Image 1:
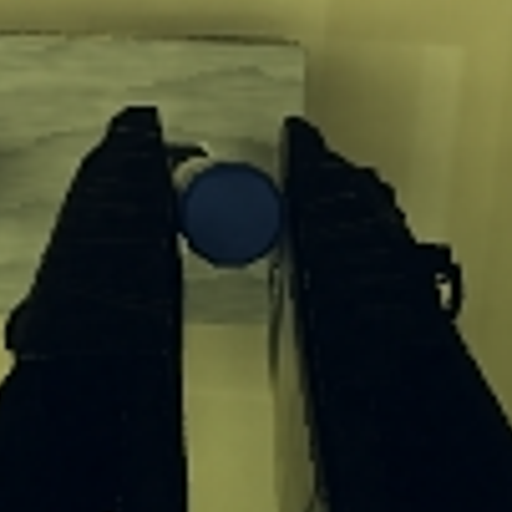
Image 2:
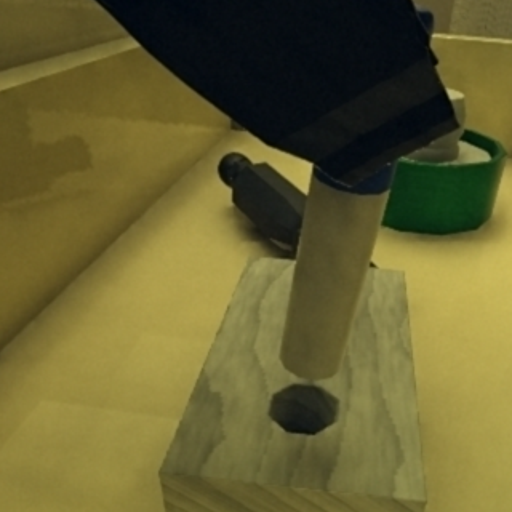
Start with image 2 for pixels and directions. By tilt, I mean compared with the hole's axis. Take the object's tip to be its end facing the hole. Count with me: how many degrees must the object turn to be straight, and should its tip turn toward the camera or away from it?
2 degrees, toward the camera.
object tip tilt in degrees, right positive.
-7
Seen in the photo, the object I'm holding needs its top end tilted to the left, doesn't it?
Yes
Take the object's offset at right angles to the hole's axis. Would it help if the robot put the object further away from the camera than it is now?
Yes
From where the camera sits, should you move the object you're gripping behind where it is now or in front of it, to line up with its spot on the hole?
Behind
